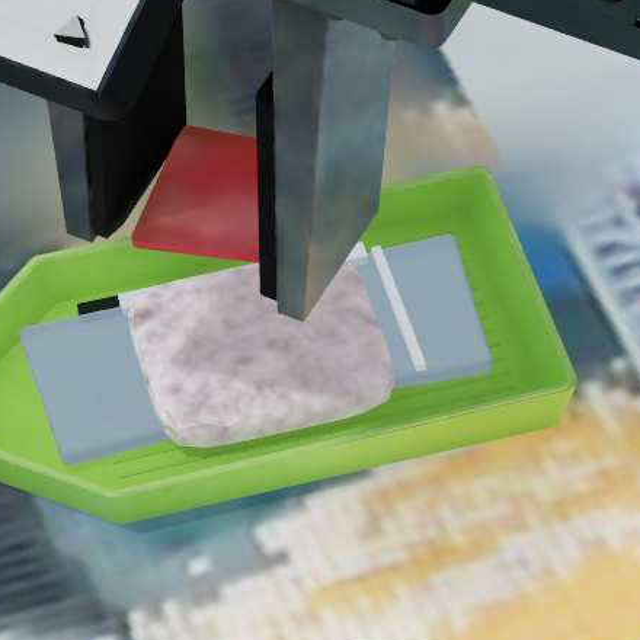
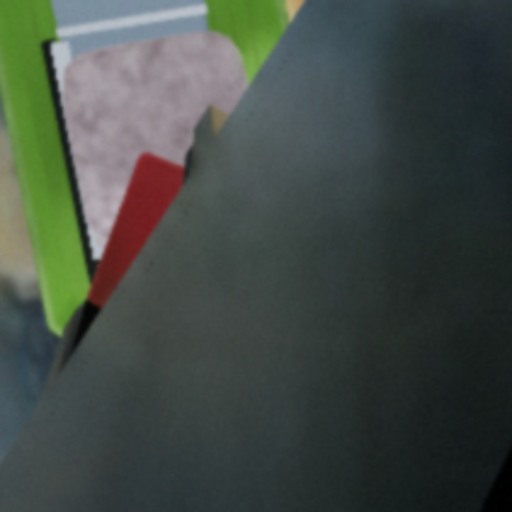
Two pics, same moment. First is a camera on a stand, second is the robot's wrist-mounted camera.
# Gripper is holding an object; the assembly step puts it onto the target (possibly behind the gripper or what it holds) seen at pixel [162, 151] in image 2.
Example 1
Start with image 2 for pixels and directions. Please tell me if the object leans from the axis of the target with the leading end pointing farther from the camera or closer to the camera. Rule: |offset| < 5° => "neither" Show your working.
If it were straight, the object would be seen about 24° from end-on
It's seen about 22° from end-on
Its rear end leans 24 - 22 = 2° closer to the camera, so its leading end points farther from the camera
Answer: neither
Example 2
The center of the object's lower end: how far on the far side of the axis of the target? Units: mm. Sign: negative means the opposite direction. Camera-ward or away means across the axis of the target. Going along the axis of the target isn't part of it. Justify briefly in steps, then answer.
Image 2: leading end at (197, 258), target at (162, 151)
Image 1: leading end at (232, 204), target at (259, 330)
Let g be the gap along the axis, d the offset away from image 2's camera, and s the offset to the right in image 2
s ≈ 7.7 mm
In image 2 it looks 12.5 mm out along the axis: 0.32 g + 0.94 d - 0.06 s = 12.5
In image 1 it looks 18.0 mm out along the axis: 0.67 g + 0.1 d - 0.73 s = 18.0
Solving: g = 35.0 mm, d = 1.9 mm
Answer: 1.9
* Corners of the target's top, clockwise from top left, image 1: (130, 286), (341, 241), (391, 375), (175, 422)
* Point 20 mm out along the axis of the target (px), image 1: (254, 237)
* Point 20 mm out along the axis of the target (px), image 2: (151, 194)
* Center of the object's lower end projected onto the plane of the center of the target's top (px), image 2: (207, 171)
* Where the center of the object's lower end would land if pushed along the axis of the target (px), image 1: (241, 368)
